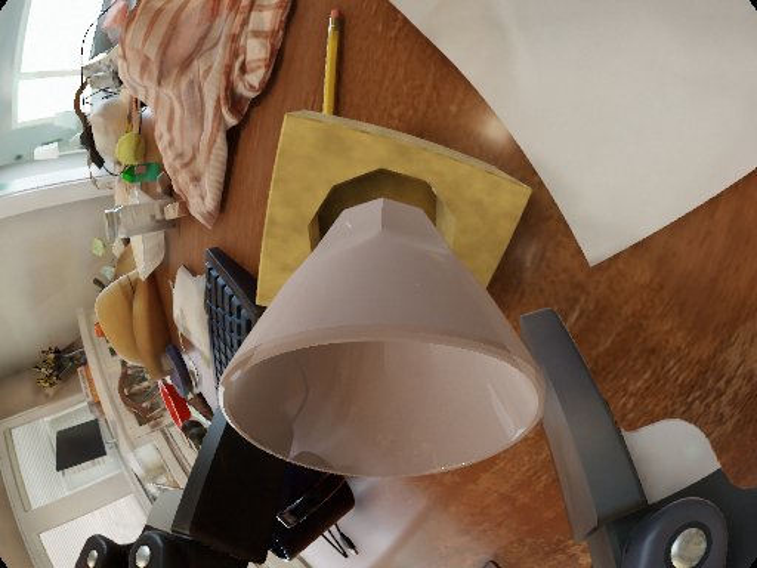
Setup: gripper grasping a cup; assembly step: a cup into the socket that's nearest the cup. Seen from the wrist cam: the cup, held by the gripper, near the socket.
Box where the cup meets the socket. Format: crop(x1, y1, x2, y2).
crop(130, 0, 570, 440)
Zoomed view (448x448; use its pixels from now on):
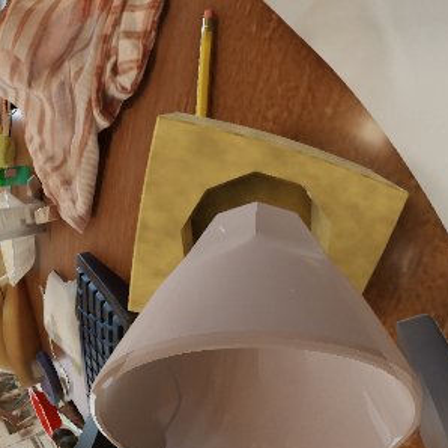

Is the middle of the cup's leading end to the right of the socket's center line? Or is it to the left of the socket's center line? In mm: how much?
0 mm

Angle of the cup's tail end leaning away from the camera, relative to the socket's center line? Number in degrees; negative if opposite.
+7

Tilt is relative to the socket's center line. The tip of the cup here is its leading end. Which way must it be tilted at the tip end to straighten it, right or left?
left

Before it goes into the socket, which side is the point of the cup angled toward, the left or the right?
It's angled toward the right.
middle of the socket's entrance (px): (257, 248)
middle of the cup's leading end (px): (257, 255)
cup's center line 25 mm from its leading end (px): (257, 316)
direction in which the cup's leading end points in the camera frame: [0.01, -0.65, 0.76]
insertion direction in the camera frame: [-0.07, -0.53, 0.84]
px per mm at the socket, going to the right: 3.2
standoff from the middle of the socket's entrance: 6 mm
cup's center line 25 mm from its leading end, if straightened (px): (266, 303)
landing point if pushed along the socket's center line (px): (256, 247)
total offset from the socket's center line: 0 mm
